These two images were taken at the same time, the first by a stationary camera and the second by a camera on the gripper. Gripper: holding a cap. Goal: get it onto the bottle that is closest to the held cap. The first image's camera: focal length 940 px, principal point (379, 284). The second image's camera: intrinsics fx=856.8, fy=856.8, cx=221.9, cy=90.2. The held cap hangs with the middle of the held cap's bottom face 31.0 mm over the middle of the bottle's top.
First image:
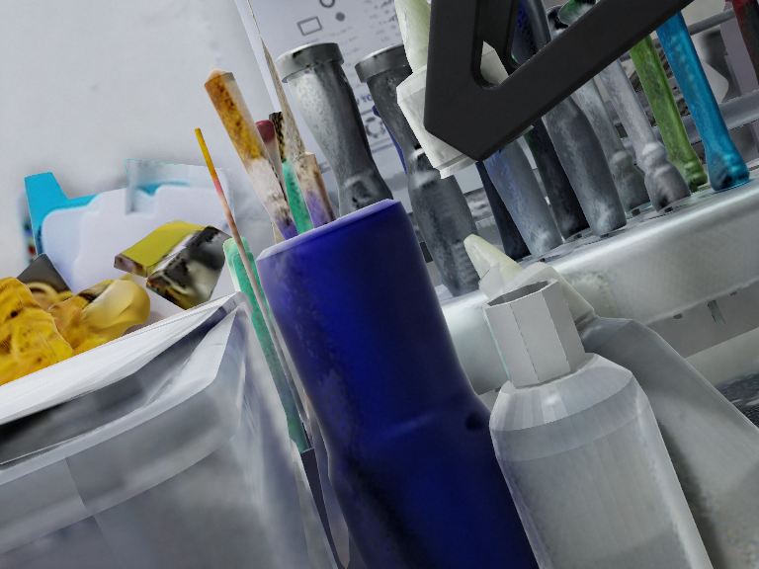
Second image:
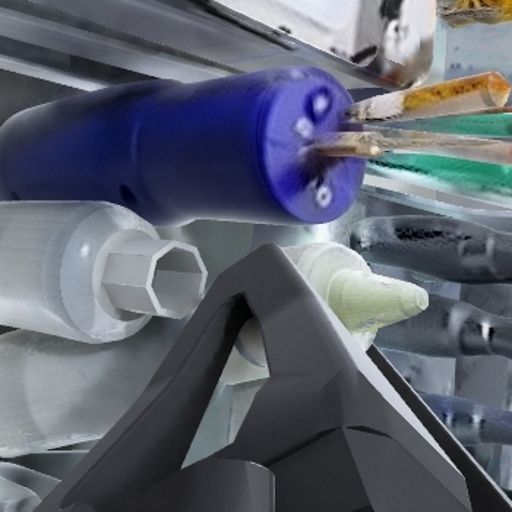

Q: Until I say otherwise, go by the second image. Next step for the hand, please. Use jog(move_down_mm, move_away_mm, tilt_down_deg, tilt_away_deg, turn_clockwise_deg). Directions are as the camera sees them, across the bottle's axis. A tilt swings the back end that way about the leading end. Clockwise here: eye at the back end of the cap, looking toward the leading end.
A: jog(-4.1, 1.1, 9, 2, 0)

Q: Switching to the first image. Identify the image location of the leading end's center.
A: (487, 152)

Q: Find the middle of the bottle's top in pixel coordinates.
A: (519, 293)

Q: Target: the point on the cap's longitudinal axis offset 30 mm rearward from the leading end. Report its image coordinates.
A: (419, 27)

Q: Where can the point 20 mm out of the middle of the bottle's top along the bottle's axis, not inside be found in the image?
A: (486, 207)

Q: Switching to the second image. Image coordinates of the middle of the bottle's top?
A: (177, 279)

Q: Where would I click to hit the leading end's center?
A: (264, 309)

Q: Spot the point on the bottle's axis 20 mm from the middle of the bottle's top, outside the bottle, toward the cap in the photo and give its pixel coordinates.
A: (234, 285)

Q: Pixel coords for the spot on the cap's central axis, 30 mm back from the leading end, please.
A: (378, 297)

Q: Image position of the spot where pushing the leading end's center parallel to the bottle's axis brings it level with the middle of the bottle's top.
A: (171, 297)

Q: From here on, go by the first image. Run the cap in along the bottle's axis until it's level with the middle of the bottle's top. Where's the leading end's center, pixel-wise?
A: (537, 286)
